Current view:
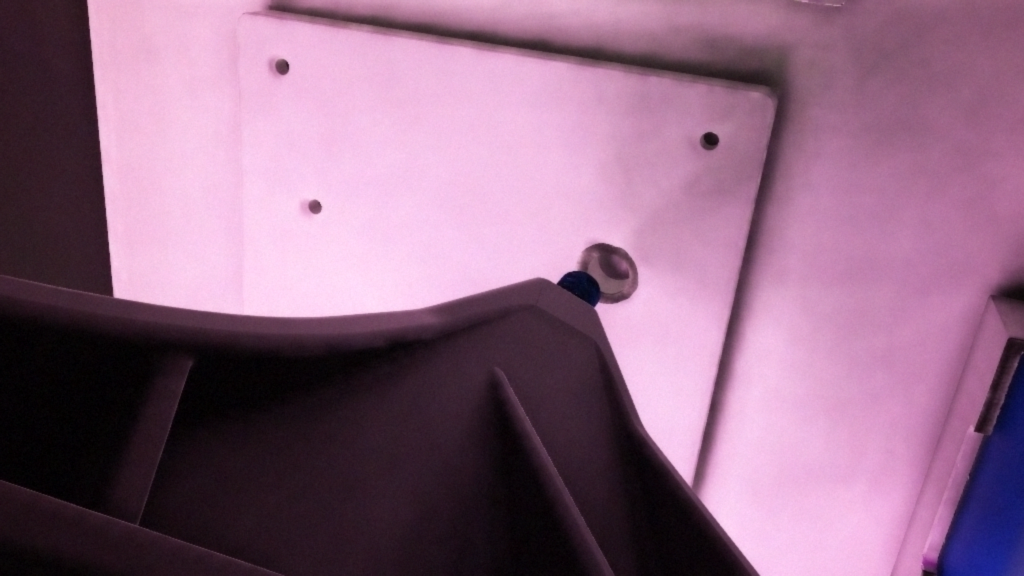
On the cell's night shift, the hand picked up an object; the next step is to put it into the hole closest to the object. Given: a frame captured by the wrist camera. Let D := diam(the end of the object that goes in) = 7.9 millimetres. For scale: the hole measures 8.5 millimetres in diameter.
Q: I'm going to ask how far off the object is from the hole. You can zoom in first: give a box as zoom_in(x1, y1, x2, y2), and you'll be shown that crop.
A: zoom_in(480, 180, 650, 350)
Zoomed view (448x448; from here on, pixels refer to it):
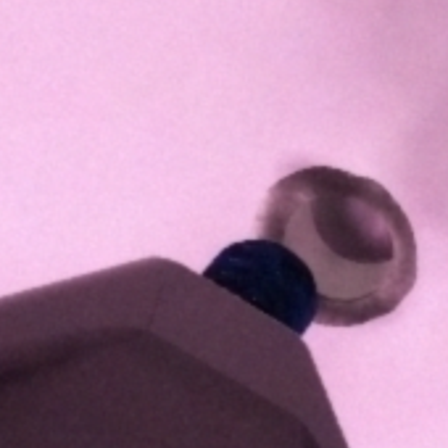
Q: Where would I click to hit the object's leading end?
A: (262, 291)
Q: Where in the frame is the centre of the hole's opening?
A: (337, 249)
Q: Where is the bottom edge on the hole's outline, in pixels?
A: (335, 302)
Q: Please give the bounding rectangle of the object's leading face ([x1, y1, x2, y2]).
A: [206, 236, 318, 345]
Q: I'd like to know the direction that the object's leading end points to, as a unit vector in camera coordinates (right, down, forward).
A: [0.35, -0.35, 0.87]
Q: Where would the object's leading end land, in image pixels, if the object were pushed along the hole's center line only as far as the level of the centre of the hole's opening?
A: (329, 206)
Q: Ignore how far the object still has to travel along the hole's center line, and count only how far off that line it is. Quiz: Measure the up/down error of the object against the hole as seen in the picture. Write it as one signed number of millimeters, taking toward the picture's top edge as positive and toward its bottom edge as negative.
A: +3.4 mm
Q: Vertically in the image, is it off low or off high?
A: High
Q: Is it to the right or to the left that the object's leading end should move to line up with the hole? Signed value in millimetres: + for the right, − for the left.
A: 0.7
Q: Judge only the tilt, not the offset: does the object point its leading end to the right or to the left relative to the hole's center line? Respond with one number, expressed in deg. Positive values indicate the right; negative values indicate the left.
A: 1
